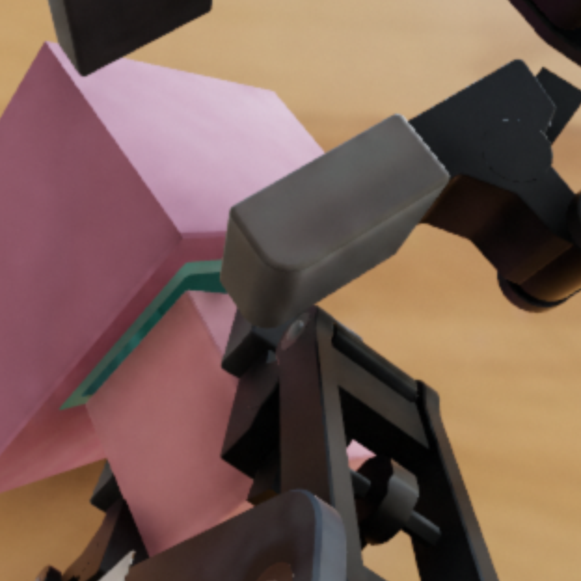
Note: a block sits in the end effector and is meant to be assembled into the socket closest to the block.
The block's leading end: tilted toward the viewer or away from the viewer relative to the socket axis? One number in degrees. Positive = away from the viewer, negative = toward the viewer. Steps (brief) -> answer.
If it were straight, the block would be seen about 73° from end-on
It's seen about 65° from end-on
Its back end leans 73 - 65 = 8° toward the viewer, so its leading end points away from the viewer
Answer: 8
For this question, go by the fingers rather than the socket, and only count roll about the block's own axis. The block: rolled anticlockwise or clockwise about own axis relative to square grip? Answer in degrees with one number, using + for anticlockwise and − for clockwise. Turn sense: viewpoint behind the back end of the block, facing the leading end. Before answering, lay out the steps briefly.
Across its leading end, its midline runs from (150, 401) to (253, 294)
Square in the fingers, that would run from (151, 401) to (251, 294)
So it's rolled about 1° clockwise
Answer: -1
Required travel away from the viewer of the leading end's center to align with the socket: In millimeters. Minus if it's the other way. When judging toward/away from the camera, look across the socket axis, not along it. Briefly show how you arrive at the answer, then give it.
Leading end at (198, 351), socket at (193, 329)
Gap along the axis ≈ 4.6 mm
Pushed straight in, it lands at (184, 329)
Its miss has a component of 4.4 px toward the viewer
Scale that way ≈ 1.85 px/mm
Offset = 4.4 / 1.85 = 2.4 mm
Answer: 2.4
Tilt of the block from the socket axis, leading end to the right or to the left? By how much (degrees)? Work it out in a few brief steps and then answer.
Leading end at (198, 351)
10 mm back along its center line: (224, 400)
If it were straight, that would be at (231, 399)
The difference has a component of 6.0 px to the left
At about 6.12 px/mm, that's 6.0 / 6.12 = 1.0 mm
Its back end leans asin(1.0 / 10) = 6° that way, so its leading end points to the right
Answer: 6° right
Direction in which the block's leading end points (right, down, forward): [-0.41, -0.77, 0.49]
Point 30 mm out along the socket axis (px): (292, 476)
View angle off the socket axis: 72°
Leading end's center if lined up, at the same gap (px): (207, 350)
